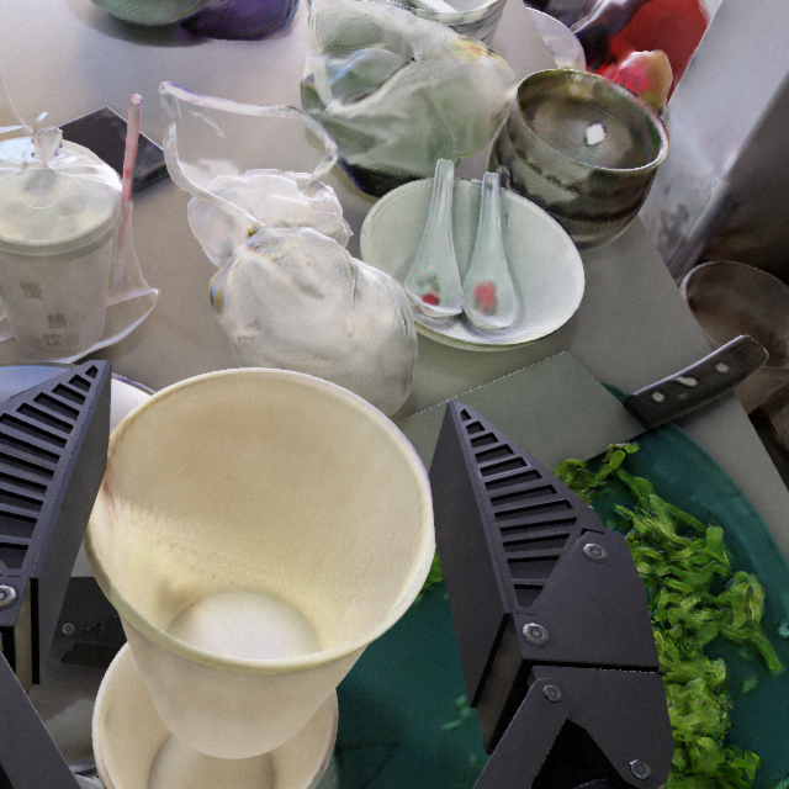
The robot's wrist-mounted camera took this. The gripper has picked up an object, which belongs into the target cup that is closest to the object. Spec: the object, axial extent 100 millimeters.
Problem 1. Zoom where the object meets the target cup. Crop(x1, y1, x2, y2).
crop(0, 329, 460, 789)
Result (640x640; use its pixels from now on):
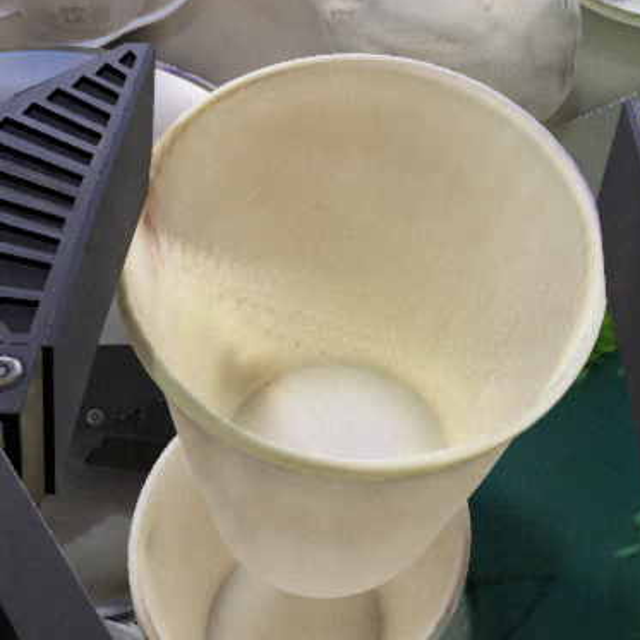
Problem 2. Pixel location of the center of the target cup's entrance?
(304, 532)
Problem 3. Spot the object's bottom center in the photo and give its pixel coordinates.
(331, 478)
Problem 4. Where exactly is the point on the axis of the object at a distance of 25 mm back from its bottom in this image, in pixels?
(339, 431)
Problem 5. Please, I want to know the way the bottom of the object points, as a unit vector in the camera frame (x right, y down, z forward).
[-0.20, 0.63, 0.75]
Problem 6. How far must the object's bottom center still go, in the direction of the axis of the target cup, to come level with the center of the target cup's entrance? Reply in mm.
26.1 mm
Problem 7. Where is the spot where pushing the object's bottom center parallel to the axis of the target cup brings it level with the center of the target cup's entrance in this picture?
(325, 515)
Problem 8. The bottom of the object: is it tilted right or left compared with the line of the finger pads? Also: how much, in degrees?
Right, 1°
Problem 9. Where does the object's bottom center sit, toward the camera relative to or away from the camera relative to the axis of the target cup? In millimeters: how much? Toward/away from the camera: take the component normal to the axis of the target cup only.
Away, 4.3 mm
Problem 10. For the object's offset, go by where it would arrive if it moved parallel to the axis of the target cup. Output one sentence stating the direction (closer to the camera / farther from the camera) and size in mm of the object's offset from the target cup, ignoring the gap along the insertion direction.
The object is 4.3 mm farther from the camera.
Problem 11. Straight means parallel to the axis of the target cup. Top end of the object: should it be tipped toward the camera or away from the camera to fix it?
toward
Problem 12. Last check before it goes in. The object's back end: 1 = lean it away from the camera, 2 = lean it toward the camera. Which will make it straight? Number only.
2
